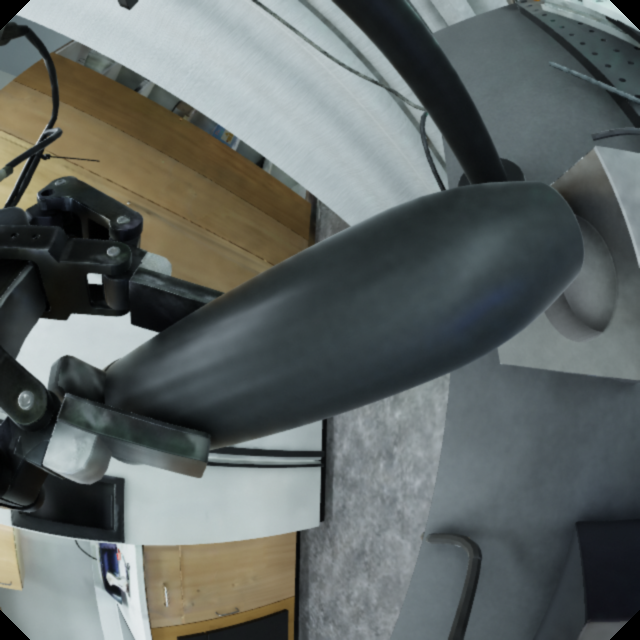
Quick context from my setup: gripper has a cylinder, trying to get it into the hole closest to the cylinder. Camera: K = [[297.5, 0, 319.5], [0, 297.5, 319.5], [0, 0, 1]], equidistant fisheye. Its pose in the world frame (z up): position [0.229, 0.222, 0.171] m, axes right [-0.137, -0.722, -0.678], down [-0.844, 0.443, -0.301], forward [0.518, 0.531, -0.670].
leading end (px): (554, 229)
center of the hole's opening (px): (569, 278)
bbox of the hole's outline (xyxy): [532, 212, 617, 342]
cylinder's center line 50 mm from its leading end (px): (373, 311)
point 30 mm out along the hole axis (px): (476, 300)
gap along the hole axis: 4.7 mm
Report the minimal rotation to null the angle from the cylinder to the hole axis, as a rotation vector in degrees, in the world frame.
[16, 2, -3]
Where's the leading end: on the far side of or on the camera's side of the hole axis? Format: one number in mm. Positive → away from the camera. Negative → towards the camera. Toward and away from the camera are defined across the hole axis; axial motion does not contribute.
-3.1
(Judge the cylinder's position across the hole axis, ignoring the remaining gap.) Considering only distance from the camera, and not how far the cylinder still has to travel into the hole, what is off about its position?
It is too close to the camera
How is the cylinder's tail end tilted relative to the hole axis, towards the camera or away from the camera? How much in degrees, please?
away, 11°
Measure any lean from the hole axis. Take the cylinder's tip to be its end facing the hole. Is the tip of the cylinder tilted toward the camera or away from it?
toward
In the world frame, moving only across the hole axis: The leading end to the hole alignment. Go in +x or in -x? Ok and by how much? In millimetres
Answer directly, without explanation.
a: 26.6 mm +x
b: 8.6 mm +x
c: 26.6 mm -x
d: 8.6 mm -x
d
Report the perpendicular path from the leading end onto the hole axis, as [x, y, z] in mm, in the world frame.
[-8.6, 5.2, -8.1]
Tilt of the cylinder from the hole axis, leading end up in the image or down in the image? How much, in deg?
up, 12°
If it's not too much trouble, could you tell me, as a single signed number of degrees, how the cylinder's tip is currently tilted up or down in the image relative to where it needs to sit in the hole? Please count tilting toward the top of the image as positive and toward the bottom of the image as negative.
+12°
